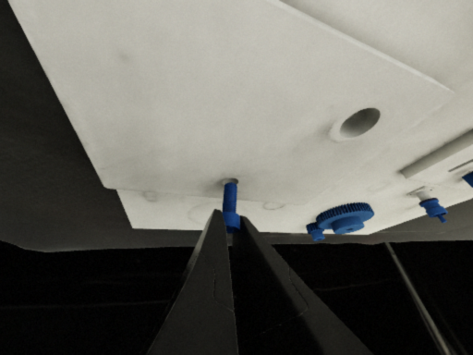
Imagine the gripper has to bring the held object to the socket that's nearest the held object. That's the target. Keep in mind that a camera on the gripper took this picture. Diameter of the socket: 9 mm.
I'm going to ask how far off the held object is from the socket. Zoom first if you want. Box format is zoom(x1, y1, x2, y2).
zoom(200, 160, 300, 260)
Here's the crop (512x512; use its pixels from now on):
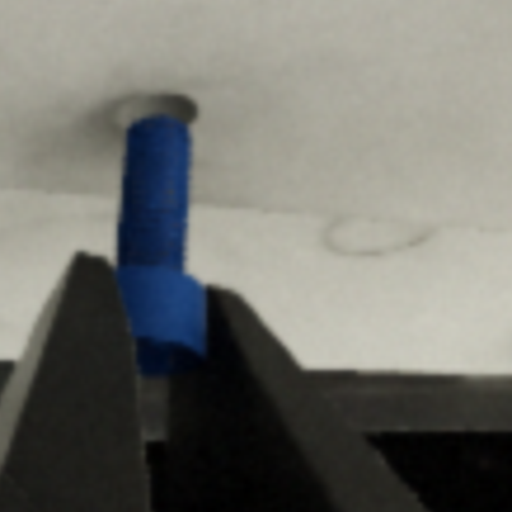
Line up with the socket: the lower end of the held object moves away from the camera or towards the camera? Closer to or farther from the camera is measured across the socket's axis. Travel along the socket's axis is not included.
Away
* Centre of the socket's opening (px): (163, 114)
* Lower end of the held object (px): (159, 134)
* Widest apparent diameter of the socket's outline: 69 px
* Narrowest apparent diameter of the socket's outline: 39 px
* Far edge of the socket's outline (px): (164, 133)
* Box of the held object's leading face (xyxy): [126, 115, 192, 151]
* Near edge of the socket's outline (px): (161, 94)
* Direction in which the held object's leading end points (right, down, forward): [0.04, -0.81, 0.59]
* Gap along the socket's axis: 4.1 mm
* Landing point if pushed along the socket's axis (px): (157, 106)
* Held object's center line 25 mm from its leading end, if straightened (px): (173, 331)
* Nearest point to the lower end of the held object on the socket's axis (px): (165, 141)
